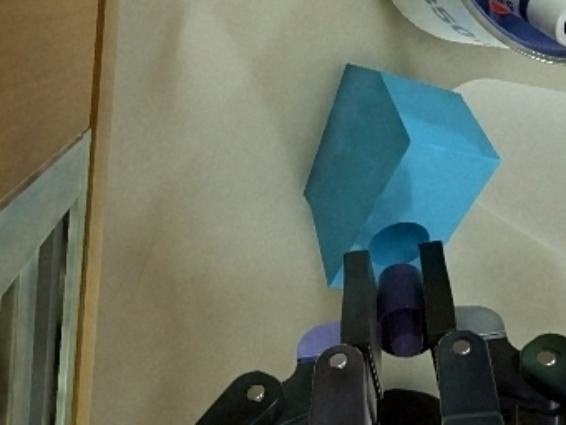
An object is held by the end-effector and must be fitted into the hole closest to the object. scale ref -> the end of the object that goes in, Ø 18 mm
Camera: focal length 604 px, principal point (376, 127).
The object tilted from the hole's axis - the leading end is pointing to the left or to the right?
Right
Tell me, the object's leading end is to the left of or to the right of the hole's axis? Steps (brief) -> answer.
Leading end at (401, 282), hole at (398, 245)
Gap along the axis ≈ 13.2 mm
Pushed straight in, it lands at (390, 251)
Its miss has a component of 9.8 px to the left
Scale that way ≈ 2.96 px/mm
Offset = 9.8 / 2.96 = 3.3 mm
Answer: Left
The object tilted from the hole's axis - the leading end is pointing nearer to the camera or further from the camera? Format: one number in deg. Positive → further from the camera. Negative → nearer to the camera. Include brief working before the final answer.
If it were straight, the object would be seen about 54° from end-on
It's seen about 38° from end-on
Its back end leans 54 - 38 = 16° nearer to the camera, so its leading end points further from the camera
Answer: 16
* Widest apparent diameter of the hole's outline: 64 px
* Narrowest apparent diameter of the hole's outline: 41 px
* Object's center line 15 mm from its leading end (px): (404, 314)
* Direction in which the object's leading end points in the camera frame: [-0.02, -0.40, 0.92]
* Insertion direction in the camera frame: [-0.23, -0.59, 0.77]
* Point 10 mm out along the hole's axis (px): (406, 268)
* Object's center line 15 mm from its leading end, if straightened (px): (414, 321)
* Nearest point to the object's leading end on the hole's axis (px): (409, 275)
